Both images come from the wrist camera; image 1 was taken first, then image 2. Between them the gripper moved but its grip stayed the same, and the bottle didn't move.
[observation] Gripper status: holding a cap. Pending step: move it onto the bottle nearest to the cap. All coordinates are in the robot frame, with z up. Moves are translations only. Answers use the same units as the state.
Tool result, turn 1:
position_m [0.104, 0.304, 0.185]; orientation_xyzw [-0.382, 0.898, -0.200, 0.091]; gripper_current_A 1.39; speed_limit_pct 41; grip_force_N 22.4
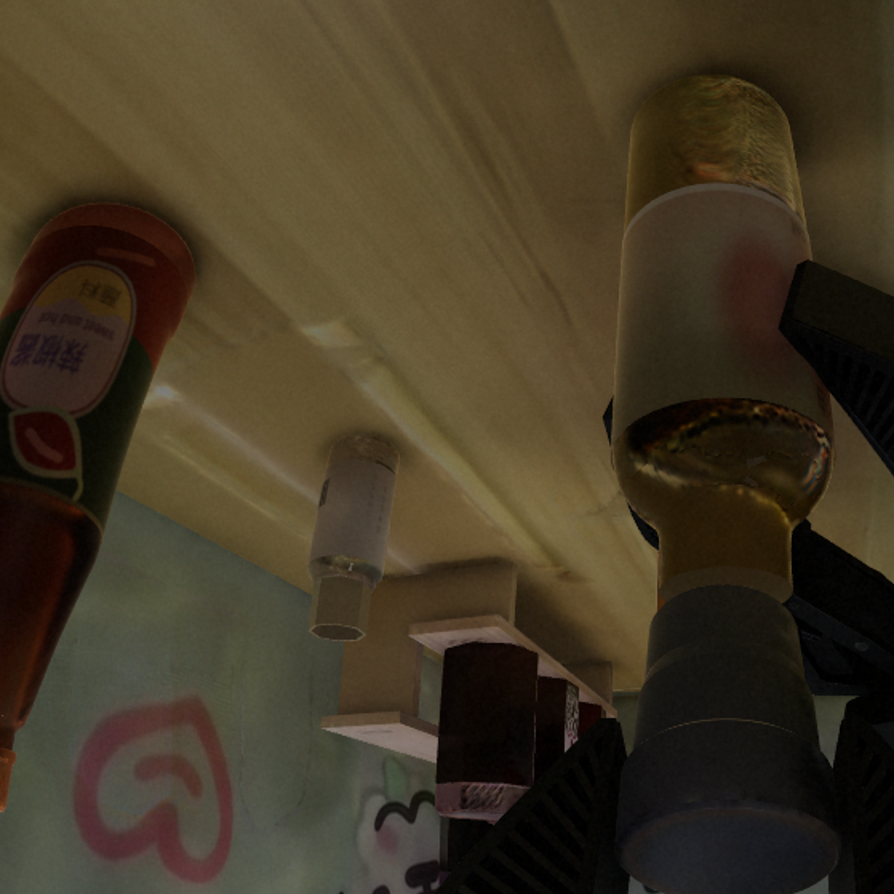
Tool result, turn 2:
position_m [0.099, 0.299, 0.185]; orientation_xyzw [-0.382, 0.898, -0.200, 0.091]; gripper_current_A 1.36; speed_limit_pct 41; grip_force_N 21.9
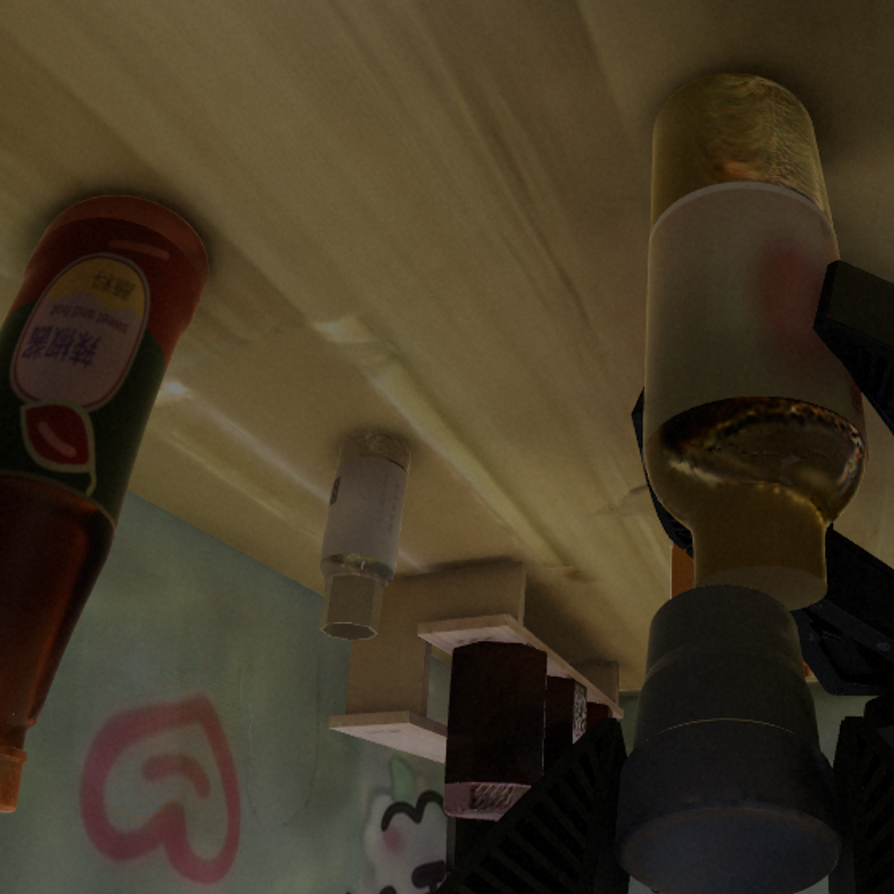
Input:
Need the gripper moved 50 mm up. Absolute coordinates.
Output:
[0.099, 0.299, 0.235]
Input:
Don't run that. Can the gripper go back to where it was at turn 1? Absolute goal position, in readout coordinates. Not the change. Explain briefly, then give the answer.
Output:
Now at [0.099, 0.299, 0.185]
Move by [0.005, 0.005, 0.000]
x: 0.099 + 0.005 = 0.104
y: 0.299 + 0.005 = 0.304
z: 0.185 + 0.000 = 0.185
Answer: [0.104, 0.304, 0.185]
